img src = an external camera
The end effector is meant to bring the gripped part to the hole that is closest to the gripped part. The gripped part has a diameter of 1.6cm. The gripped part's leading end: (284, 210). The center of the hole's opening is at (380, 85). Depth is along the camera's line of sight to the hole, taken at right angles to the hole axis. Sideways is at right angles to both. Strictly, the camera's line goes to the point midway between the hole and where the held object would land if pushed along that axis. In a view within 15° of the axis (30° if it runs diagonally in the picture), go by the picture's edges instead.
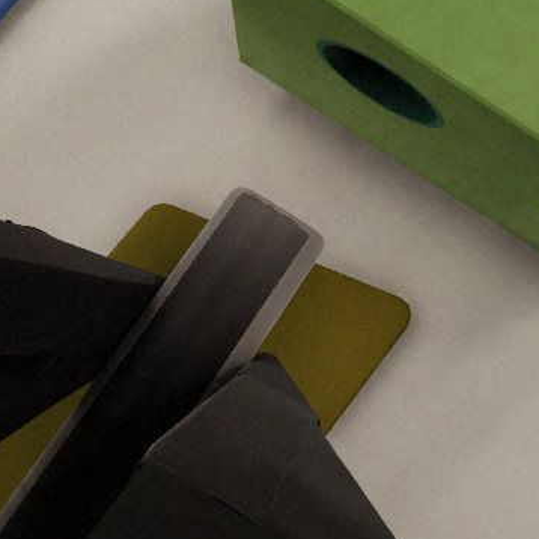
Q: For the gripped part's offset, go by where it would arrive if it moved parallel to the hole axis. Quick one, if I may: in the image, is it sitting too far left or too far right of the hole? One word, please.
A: left
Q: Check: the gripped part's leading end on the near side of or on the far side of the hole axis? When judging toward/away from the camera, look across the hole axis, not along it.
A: near side
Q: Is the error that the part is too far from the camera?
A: No
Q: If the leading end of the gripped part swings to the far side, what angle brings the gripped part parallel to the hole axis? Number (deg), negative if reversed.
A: 2
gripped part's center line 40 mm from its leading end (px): (109, 463)
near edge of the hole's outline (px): (390, 71)
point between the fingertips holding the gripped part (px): (198, 348)
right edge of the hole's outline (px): (435, 122)
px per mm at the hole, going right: 6.3
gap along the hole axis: 24.6 mm
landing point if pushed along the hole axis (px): (373, 78)
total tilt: 2 degrees
